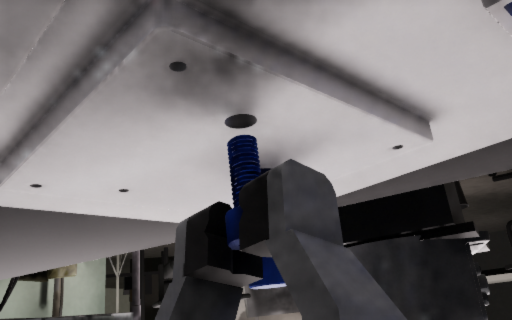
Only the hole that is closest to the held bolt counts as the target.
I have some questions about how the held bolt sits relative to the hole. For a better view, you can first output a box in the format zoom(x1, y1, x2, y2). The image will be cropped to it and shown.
zoom(170, 100, 280, 210)
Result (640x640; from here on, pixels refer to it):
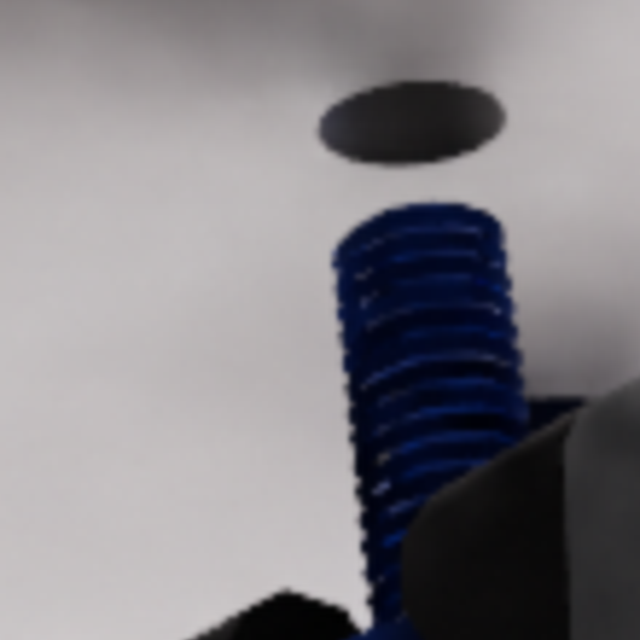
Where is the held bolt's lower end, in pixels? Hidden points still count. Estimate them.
(417, 241)
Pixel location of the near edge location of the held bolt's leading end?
(413, 198)
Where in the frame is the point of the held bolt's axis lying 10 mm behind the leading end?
(441, 436)
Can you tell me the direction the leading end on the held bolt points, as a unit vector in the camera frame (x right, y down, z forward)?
[-0.12, -0.89, 0.44]
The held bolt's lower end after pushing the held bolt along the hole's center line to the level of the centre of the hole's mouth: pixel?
(405, 110)
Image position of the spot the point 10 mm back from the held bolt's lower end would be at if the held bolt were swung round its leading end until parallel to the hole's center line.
(437, 444)
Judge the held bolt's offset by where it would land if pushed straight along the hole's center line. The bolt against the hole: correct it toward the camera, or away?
away
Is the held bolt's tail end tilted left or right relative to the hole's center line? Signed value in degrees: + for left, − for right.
-1
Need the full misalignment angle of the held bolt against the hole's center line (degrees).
5
